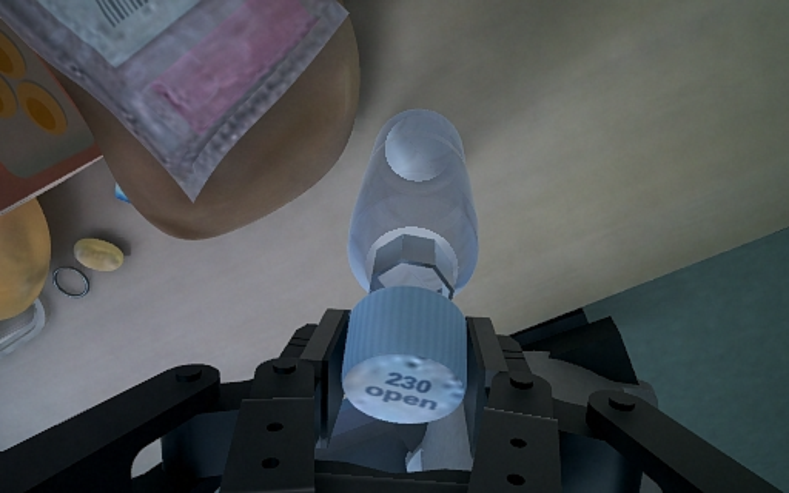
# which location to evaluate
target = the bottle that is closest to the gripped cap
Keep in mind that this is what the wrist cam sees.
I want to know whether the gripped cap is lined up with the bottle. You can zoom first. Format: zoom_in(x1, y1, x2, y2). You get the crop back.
zoom_in(250, 233, 510, 493)
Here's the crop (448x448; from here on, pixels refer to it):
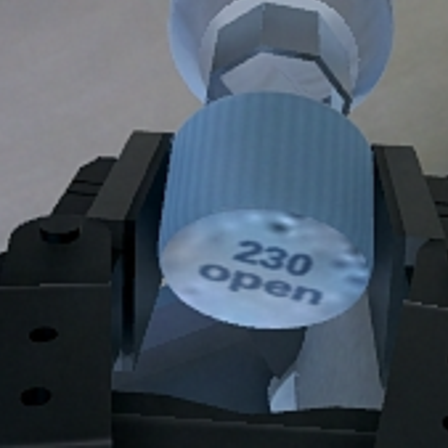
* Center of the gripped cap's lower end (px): (271, 159)
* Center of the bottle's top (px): (275, 112)
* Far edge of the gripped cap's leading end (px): (268, 220)
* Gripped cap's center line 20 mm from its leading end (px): (264, 260)
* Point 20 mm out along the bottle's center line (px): (272, 175)
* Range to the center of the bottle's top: 17.5 cm
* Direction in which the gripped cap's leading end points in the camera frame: [0.07, -0.66, 0.75]
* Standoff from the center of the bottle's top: 18.1 mm
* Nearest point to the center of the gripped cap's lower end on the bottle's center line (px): (272, 168)
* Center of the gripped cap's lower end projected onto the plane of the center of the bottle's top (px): (275, 103)
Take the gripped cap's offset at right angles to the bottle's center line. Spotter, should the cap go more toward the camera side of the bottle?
No
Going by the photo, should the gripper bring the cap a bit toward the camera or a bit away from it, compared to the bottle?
A bit away from the camera, 2.0 mm.
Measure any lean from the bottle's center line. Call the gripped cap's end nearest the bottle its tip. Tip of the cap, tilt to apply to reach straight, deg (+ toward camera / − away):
-15°
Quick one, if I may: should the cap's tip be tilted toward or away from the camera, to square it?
Away
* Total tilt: 15 degrees
